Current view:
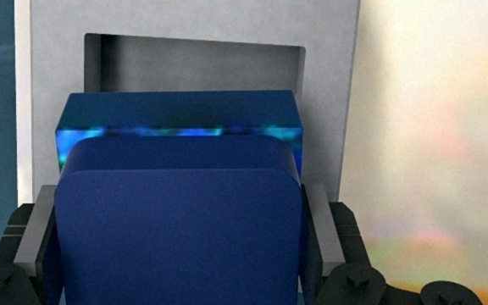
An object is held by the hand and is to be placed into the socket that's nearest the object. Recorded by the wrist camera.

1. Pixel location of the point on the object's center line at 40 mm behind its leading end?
[179, 270]
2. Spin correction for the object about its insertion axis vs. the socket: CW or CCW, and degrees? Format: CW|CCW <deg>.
CW 3
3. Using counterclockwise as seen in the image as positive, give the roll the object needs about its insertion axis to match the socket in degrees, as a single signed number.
-3
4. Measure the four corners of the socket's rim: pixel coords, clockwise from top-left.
[84, 32], [306, 46], [287, 251], [82, 233]
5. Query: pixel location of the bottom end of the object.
[183, 186]
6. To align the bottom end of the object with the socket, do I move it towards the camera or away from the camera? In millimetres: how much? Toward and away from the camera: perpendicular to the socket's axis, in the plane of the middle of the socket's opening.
Towards, 10 mm
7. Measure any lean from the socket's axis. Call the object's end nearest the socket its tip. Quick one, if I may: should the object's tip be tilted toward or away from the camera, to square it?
Away
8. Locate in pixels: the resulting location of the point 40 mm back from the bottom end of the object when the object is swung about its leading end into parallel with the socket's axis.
[167, 247]
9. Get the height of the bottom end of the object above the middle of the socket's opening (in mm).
8 mm
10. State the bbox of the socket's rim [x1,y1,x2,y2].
[82, 32, 306, 251]
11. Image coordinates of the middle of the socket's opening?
[188, 144]
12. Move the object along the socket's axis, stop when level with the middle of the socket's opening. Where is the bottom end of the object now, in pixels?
[185, 176]
